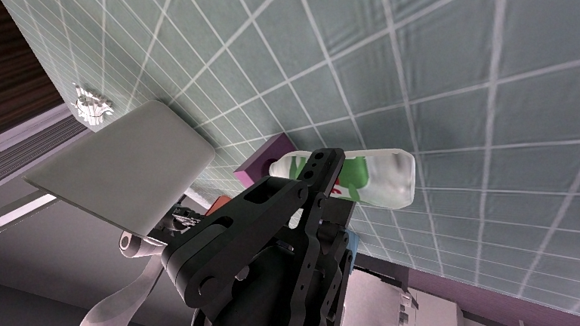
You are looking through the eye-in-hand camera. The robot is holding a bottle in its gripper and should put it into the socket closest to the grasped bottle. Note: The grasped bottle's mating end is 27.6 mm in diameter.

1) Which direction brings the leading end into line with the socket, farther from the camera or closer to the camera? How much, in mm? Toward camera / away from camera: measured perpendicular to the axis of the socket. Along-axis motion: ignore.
0.5 mm closer
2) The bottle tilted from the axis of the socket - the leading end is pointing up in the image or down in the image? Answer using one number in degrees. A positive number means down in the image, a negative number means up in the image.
-8
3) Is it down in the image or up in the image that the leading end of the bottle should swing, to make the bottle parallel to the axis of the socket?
Down
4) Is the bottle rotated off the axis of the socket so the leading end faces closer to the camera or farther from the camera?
Closer
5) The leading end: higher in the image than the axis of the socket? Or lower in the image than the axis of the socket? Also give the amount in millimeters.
2.9 mm higher
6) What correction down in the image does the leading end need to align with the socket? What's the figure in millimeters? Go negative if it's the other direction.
2.9
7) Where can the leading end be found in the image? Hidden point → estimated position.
[274, 170]
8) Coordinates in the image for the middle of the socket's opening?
[273, 173]
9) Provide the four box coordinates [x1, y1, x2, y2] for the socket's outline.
[260, 158, 284, 188]
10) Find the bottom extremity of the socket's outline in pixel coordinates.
[275, 188]
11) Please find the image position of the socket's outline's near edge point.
[261, 174]
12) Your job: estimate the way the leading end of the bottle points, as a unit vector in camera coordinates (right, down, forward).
[-0.77, -0.02, 0.64]
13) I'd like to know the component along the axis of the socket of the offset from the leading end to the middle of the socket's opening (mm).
1.7
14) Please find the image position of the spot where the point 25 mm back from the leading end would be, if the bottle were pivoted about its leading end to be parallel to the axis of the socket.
[291, 168]
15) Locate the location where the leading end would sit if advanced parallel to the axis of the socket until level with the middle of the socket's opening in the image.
[273, 170]
